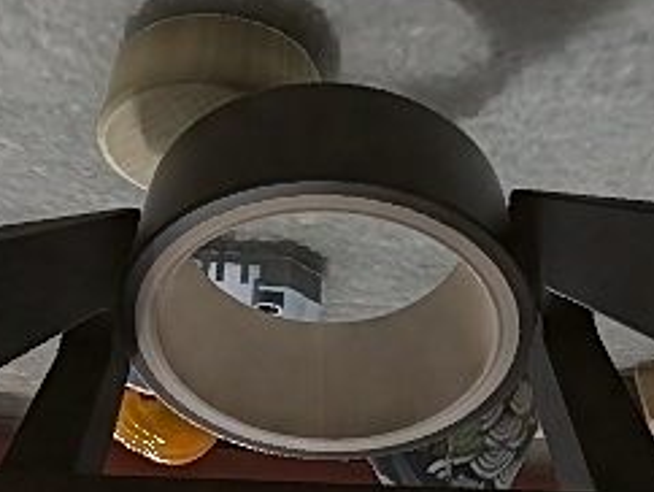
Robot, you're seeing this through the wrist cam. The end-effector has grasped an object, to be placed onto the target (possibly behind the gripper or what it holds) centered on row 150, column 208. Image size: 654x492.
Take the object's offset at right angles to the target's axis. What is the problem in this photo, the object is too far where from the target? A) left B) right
B
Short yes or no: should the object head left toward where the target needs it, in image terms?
Yes
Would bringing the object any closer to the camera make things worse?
No
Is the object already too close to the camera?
No
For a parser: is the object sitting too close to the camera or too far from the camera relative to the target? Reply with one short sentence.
It is too far from the camera.
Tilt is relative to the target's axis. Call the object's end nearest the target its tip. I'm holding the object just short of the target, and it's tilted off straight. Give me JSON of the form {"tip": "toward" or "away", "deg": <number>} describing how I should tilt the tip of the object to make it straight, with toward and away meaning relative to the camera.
{"tip": "toward", "deg": 15}
